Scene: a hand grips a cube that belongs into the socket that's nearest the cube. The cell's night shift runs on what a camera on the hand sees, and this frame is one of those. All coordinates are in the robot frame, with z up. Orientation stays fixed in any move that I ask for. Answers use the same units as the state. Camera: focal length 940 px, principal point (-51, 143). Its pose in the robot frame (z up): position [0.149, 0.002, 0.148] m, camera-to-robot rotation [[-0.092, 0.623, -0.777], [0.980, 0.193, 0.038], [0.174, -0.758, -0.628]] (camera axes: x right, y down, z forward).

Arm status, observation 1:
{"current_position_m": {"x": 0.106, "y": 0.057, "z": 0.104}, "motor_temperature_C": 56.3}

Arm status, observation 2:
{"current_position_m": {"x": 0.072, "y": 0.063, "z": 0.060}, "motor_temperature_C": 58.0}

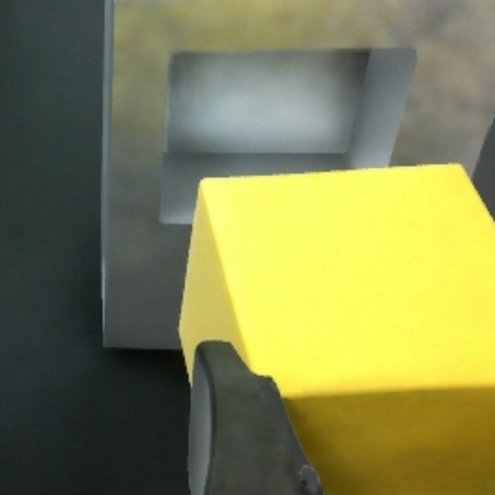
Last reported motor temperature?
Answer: 58.0 C

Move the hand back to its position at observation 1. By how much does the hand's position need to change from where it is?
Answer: {"x": 0.034, "y": -0.006, "z": 0.044}

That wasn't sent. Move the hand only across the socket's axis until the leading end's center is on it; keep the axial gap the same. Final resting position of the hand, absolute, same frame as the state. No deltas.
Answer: {"x": 0.072, "y": 0.063, "z": 0.060}

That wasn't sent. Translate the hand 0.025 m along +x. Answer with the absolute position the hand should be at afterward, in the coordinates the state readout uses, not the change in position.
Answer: {"x": 0.097, "y": 0.063, "z": 0.060}
